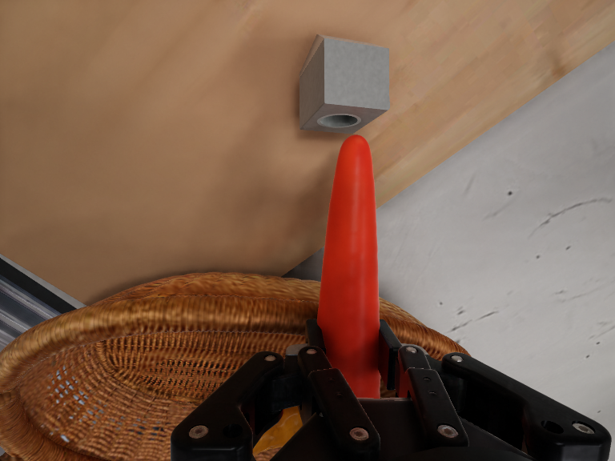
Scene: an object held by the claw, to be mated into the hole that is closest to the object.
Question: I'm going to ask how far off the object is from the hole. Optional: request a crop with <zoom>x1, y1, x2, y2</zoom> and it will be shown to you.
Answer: <zoom>250, 60, 460, 270</zoom>
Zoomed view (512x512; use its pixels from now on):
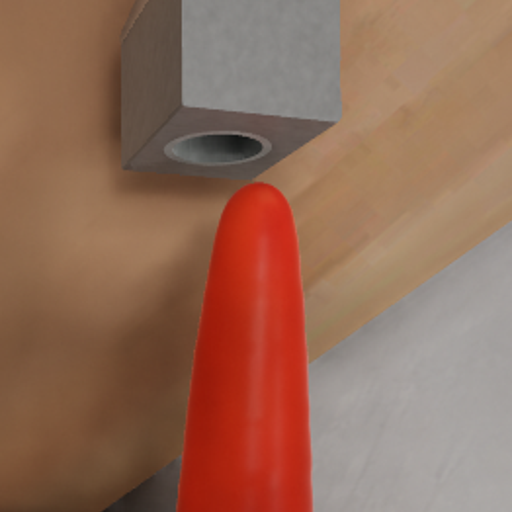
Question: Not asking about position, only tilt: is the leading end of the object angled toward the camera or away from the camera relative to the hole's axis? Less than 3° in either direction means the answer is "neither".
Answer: toward
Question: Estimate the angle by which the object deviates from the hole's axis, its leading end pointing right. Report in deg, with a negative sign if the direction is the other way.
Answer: +1
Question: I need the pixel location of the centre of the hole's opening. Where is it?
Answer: (217, 149)
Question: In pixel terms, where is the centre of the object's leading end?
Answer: (258, 182)
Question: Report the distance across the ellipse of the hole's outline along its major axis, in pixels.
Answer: 90 px
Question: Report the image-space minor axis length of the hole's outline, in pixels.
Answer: 28 px
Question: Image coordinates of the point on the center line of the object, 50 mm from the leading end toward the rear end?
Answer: (253, 419)
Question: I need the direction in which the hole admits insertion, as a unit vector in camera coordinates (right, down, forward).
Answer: [-0.01, -1.00, 0.00]
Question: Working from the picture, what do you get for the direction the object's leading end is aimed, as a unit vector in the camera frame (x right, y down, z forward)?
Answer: [-0.01, -0.98, -0.19]
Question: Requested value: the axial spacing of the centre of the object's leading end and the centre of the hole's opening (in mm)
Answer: 8.5 mm
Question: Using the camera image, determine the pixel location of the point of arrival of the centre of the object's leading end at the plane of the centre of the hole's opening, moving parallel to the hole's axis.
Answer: (257, 140)
